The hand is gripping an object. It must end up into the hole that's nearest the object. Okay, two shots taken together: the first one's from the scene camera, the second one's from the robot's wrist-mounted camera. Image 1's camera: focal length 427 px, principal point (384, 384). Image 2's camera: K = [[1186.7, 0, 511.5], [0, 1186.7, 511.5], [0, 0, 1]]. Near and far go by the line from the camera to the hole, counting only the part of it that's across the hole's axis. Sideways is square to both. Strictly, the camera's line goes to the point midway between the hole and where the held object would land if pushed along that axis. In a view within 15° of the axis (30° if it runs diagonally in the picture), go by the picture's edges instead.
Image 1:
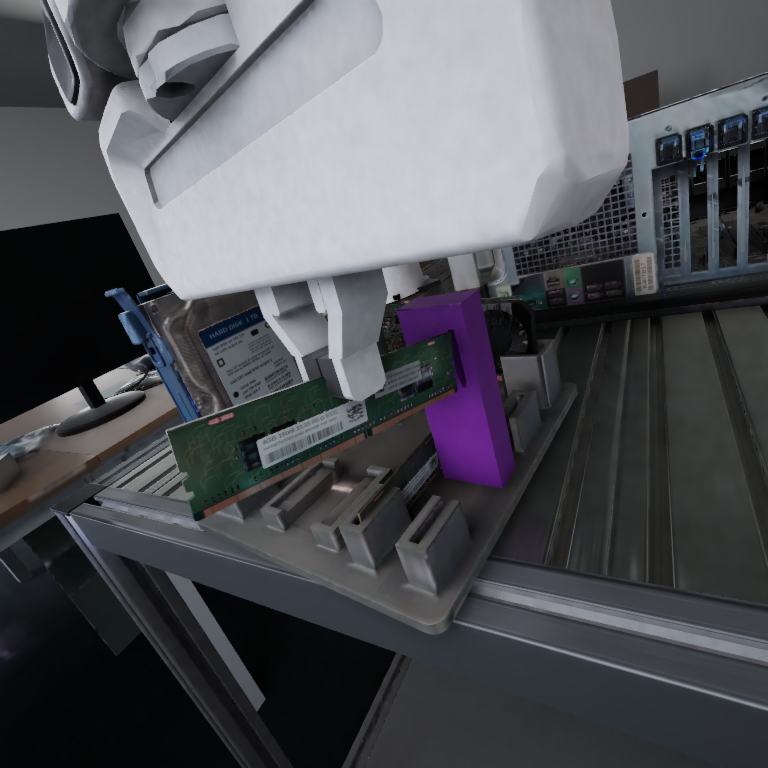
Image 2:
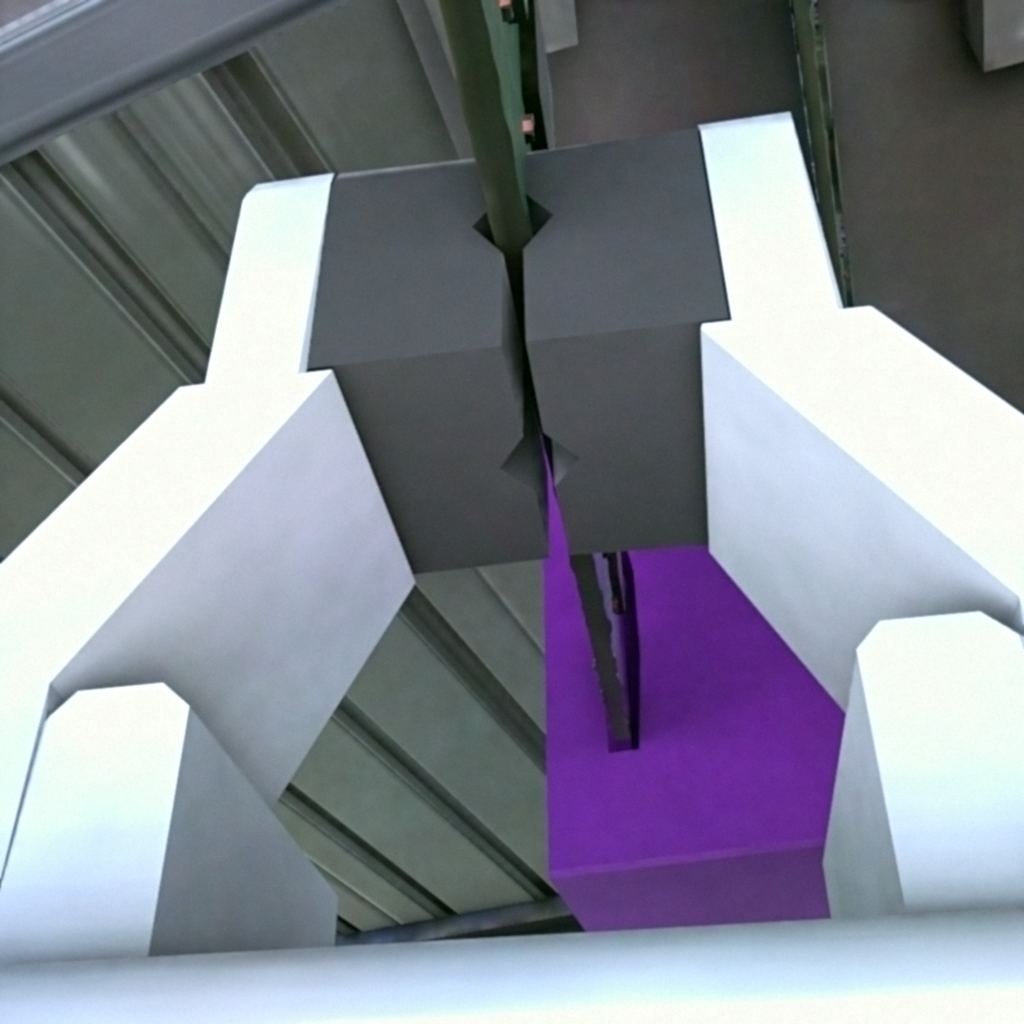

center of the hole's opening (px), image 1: (457, 359)
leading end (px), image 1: (453, 362)
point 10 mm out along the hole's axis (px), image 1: (447, 368)
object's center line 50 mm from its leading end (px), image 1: (380, 392)
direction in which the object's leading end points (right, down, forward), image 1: [0.72, -0.29, 0.63]
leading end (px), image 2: (611, 608)
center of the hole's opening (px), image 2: (618, 625)
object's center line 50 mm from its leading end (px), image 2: (560, 333)
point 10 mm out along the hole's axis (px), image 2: (597, 575)
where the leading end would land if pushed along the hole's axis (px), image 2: (620, 627)
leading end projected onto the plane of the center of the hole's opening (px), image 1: (456, 358)
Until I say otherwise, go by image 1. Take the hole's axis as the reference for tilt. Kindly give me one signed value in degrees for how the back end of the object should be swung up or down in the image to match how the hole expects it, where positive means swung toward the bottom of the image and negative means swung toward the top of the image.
+13°
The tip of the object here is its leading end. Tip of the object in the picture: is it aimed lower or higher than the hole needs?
lower
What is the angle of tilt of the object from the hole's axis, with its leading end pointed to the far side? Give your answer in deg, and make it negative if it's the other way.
-1
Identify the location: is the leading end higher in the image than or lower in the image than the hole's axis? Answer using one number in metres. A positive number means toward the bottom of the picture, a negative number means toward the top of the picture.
-0.0004
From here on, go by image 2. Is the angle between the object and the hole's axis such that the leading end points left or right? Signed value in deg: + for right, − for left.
-5
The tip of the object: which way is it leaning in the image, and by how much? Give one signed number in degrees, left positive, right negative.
5°
